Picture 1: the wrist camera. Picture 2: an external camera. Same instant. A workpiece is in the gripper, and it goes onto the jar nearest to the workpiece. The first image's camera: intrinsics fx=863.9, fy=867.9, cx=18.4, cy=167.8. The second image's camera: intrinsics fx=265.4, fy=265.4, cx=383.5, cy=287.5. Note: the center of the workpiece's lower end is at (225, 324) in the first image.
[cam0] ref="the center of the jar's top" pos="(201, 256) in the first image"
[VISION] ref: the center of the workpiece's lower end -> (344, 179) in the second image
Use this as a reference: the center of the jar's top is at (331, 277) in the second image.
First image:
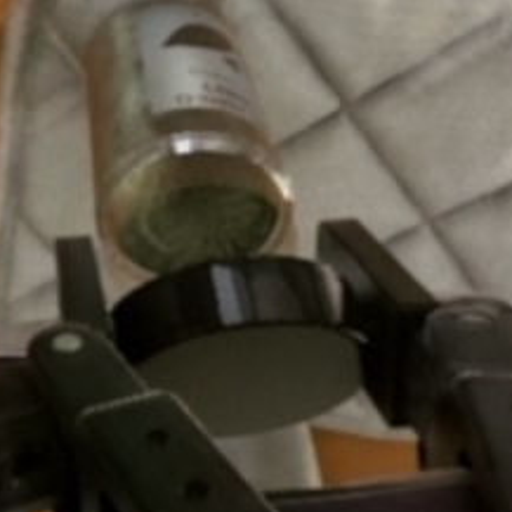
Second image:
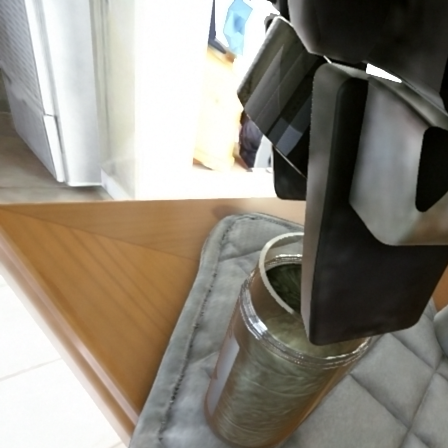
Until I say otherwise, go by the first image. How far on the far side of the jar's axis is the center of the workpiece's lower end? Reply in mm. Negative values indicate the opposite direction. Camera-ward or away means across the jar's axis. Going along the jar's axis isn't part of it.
-10

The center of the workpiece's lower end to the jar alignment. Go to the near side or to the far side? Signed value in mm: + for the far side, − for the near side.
10

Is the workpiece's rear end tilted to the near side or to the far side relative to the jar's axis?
far side

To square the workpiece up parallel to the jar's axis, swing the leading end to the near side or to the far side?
far side
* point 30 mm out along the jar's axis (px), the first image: (224, 366)
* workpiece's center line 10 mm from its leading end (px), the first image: (237, 376)
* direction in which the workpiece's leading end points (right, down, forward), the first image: [-0.05, -0.77, 0.63]
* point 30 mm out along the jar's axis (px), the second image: (383, 190)
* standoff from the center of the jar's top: 29 mm
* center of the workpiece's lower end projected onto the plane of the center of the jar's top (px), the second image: (298, 273)
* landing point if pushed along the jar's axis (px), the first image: (201, 218)

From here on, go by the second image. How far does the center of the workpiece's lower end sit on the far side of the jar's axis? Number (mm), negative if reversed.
-6

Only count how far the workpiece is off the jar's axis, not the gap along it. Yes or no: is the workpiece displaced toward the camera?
Yes
